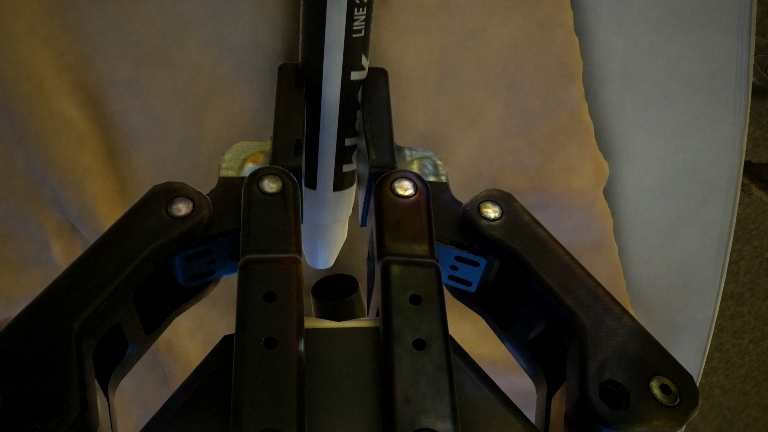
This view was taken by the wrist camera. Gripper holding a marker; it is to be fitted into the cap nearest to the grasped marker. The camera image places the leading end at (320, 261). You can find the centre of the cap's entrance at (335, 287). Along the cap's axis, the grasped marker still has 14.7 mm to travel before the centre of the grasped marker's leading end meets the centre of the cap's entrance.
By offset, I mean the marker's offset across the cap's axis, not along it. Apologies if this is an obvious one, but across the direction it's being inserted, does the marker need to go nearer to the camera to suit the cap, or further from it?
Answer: further
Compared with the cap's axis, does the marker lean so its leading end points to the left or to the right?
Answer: left
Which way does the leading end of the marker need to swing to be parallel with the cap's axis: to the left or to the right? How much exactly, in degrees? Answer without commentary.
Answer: 13° right
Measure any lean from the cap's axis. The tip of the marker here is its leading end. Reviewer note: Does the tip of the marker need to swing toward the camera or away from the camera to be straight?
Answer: The tip needs to swing 3° toward the camera.
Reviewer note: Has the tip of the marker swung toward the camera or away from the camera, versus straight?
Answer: The tip has swung 3° away from the camera.
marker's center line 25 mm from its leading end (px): (325, 188)
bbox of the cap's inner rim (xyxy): [312, 274, 357, 302]
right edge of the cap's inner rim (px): (357, 282)
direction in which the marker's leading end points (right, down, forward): [-0.11, 0.85, 0.52]
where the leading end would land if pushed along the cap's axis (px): (328, 299)
